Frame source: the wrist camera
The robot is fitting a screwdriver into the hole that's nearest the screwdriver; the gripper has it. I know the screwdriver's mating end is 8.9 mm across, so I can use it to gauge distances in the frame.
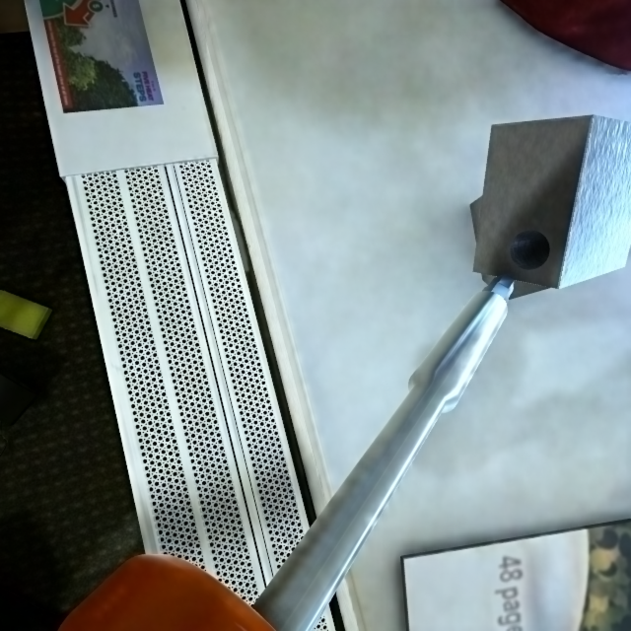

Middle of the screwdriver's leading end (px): (507, 277)
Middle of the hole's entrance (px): (529, 250)
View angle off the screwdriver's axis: 23°
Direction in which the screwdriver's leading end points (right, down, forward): [0.56, -0.40, 0.72]
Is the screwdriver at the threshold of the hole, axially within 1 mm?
Yes
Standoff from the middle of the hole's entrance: 0.4 mm
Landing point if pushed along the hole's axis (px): (508, 277)
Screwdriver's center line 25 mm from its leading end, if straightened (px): (452, 292)
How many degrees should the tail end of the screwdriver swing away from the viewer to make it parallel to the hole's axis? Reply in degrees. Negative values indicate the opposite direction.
14
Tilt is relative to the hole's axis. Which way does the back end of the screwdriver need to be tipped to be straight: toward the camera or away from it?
The back end needs to be tipped away from the camera.
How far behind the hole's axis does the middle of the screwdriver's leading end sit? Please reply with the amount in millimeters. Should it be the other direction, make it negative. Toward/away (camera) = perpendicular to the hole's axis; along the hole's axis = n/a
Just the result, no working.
7.3
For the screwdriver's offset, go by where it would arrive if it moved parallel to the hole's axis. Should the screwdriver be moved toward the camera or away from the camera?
toward the camera
